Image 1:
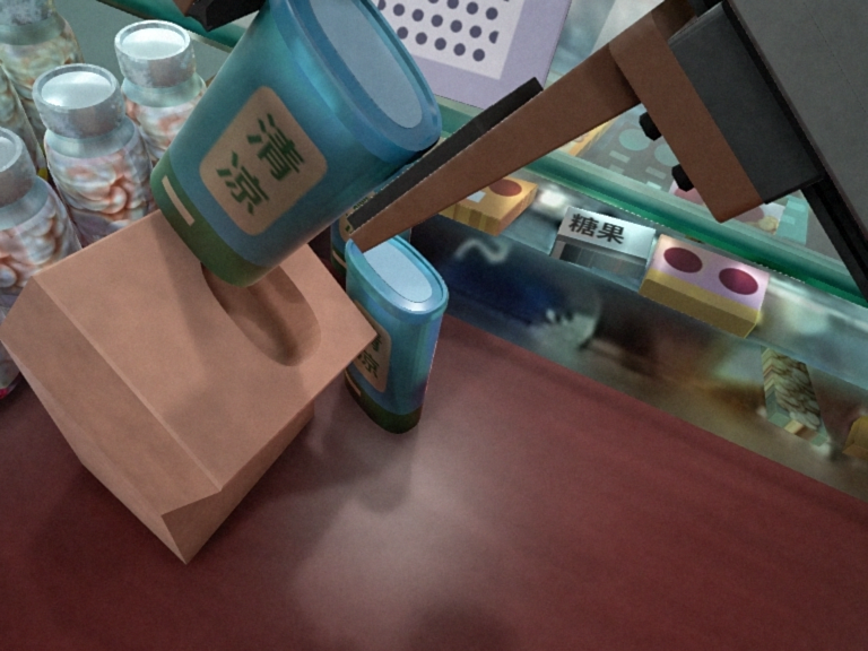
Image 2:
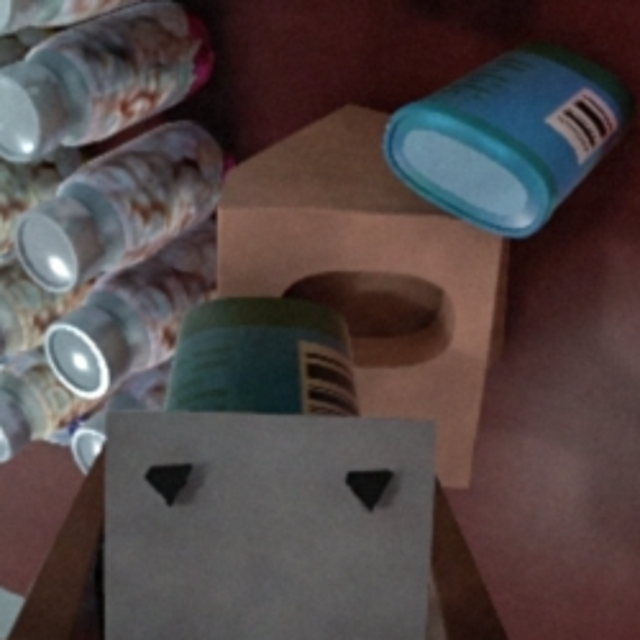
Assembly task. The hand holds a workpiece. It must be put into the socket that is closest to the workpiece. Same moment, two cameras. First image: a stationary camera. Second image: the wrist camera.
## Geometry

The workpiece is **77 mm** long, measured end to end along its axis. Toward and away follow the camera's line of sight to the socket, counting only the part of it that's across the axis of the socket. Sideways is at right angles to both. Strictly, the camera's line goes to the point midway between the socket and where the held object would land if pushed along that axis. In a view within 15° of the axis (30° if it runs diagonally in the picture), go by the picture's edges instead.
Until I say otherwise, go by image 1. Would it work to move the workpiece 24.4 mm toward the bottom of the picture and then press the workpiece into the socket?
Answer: Not yet. Swing the workpiece's back end 5° to the far side, pivoting on its leading end. Then make that move, and slide it straight in.
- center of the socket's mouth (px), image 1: [263, 299]
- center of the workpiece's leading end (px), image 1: [212, 222]
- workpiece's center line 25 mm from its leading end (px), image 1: [251, 180]
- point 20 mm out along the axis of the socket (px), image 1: [299, 271]
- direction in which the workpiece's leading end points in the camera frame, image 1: [-0.61, 0.28, 0.74]
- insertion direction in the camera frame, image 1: [-0.65, 0.34, 0.68]
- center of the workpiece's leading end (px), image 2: [263, 337]
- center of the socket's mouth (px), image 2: [366, 320]
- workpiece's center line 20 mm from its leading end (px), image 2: [262, 380]
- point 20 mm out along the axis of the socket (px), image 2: [374, 352]
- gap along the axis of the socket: 7.5 mm
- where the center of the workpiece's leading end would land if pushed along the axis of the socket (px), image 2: [264, 326]
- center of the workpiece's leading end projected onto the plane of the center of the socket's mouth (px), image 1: [201, 234]
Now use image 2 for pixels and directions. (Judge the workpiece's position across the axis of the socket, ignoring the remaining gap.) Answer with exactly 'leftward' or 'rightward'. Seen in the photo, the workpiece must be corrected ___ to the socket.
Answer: rightward
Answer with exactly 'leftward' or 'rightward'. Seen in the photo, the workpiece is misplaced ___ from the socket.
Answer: leftward
